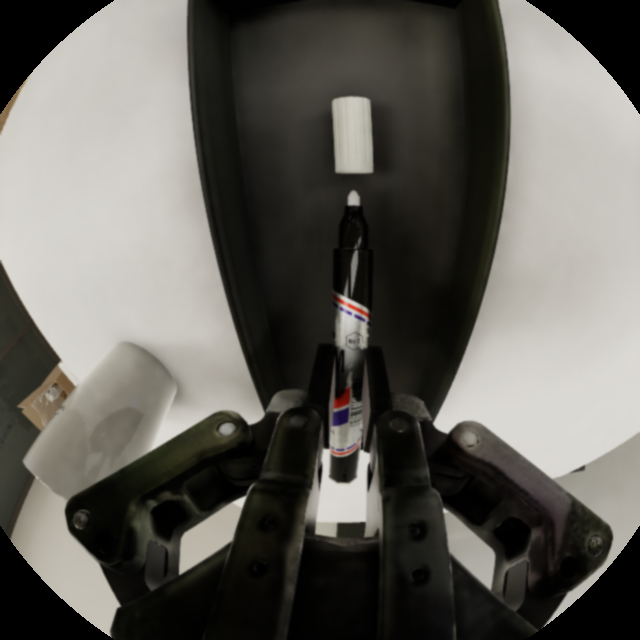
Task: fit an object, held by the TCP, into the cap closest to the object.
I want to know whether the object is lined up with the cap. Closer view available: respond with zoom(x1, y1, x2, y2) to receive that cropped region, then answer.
zoom(310, 150, 450, 290)
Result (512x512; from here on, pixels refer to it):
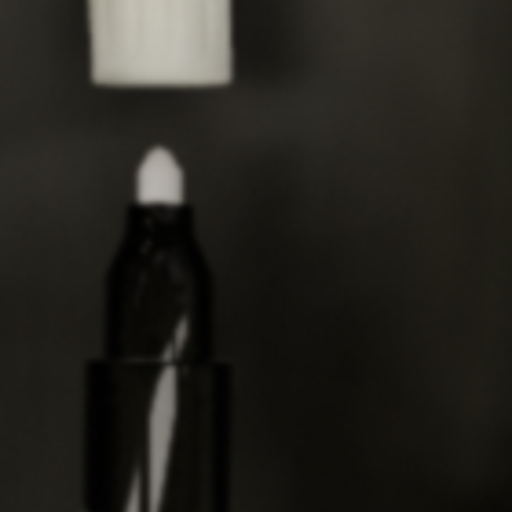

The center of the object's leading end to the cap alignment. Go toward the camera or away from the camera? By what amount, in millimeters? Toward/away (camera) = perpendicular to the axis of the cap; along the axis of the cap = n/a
Hard to tell from this view: somewhere between 2.0 mm toward and 23.0 mm away. I'd look again from closer, or from another side.

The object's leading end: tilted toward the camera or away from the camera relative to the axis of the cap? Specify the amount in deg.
Away, 18.3°

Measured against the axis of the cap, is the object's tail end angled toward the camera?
Yes
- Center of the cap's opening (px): (162, 82)
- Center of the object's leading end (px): (159, 147)
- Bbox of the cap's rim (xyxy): [104, 79, 221, 86]
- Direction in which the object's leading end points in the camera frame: [-0.01, -0.95, -0.30]
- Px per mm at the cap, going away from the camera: 0.6
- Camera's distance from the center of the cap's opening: 9.9 cm

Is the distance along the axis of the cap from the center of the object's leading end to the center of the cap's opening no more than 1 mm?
No
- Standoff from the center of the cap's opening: 6.3 mm
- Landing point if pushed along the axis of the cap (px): (157, 84)
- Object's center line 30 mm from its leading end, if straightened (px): (163, 424)
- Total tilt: 18.4°
